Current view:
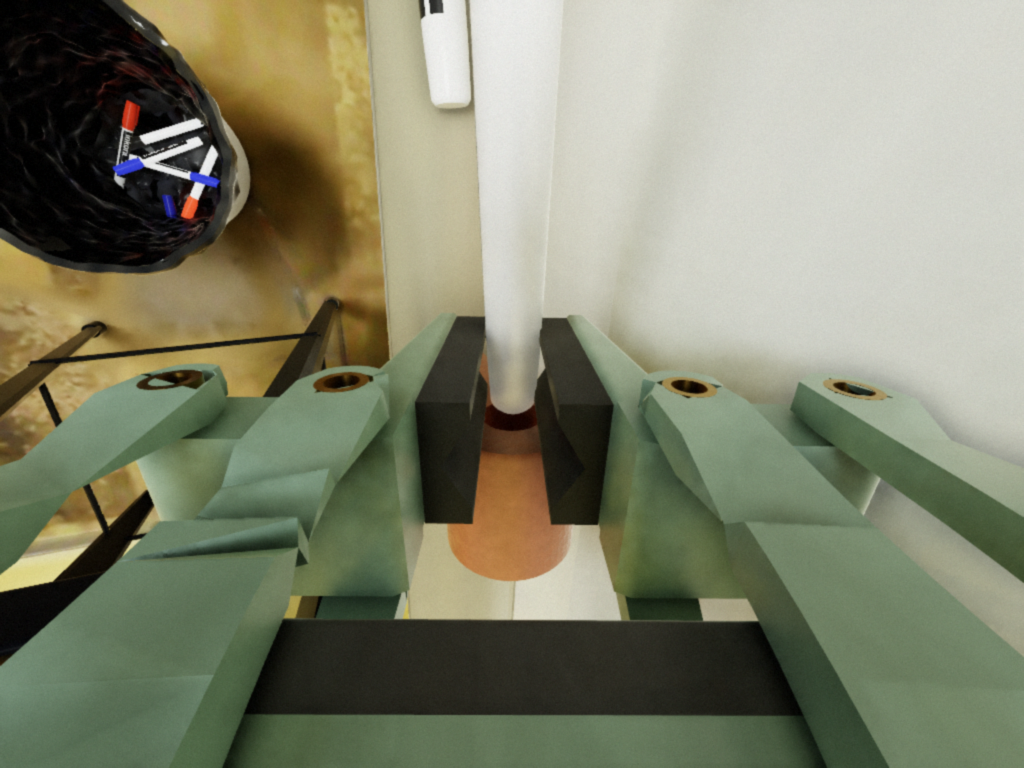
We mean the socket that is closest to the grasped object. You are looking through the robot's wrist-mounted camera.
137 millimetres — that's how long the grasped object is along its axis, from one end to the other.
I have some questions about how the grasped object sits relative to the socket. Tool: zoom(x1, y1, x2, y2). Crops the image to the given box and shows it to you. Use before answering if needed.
zoom(410, 240, 660, 490)
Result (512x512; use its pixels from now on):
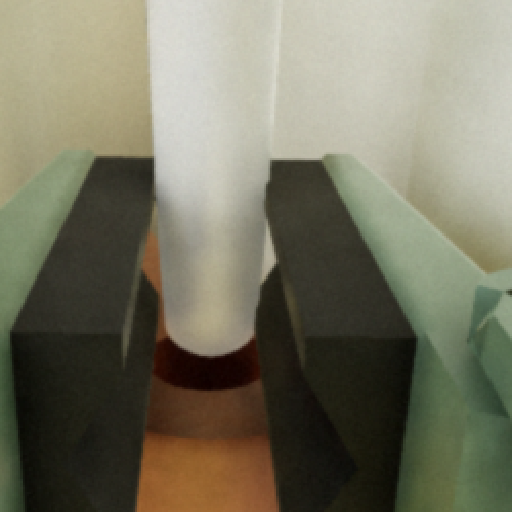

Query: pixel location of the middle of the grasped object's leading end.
(211, 328)

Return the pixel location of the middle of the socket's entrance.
(209, 358)

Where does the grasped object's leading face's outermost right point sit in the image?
(256, 329)

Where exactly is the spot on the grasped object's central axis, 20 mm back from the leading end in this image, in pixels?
(212, 210)

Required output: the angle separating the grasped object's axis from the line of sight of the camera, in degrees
43

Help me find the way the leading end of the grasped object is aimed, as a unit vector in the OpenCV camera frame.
[0.00, 0.71, 0.70]

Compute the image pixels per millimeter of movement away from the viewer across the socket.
3.6

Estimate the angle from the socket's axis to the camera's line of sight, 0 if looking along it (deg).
61

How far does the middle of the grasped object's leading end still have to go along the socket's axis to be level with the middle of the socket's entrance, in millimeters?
4.5 mm

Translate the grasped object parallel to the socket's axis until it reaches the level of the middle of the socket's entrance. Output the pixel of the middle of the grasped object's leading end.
(210, 358)

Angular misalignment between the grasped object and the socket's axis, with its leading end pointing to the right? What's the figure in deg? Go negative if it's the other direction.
0

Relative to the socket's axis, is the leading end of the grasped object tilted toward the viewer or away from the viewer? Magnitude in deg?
20° away

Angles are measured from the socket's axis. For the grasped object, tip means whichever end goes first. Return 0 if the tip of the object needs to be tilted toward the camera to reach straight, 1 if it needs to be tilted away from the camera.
0

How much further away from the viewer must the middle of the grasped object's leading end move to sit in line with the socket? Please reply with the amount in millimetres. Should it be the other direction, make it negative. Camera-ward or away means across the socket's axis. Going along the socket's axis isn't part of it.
0.2
